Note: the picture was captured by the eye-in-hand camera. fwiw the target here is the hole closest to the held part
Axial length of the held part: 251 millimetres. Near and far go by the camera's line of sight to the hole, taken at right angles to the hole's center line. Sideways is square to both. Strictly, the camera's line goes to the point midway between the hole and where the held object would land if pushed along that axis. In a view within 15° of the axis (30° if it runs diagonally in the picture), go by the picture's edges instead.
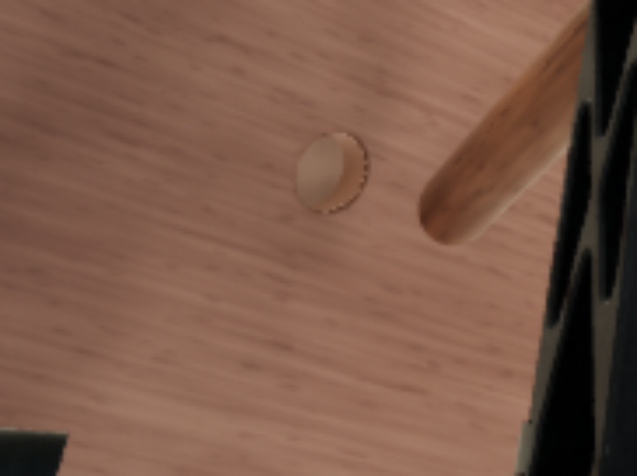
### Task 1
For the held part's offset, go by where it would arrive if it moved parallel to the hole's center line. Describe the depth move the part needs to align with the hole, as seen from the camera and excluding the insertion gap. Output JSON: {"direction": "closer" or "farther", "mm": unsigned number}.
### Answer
{"direction": "closer", "mm": 6.6}

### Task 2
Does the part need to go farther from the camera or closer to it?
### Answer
Closer to the camera, by 6.6 mm.

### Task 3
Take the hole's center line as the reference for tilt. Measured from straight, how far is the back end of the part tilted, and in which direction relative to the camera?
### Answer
17°, toward the camera

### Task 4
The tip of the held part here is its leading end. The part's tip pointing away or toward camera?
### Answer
away

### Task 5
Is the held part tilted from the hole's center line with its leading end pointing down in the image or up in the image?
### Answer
Down

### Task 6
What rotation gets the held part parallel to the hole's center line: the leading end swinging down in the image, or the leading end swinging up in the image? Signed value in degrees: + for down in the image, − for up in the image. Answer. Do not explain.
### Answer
-18
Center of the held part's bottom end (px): (454, 207)
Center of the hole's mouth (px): (333, 172)
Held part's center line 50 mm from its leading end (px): (557, 99)
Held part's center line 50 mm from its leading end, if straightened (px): (633, 238)
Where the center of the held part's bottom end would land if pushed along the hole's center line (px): (363, 191)
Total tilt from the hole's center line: 25 degrees
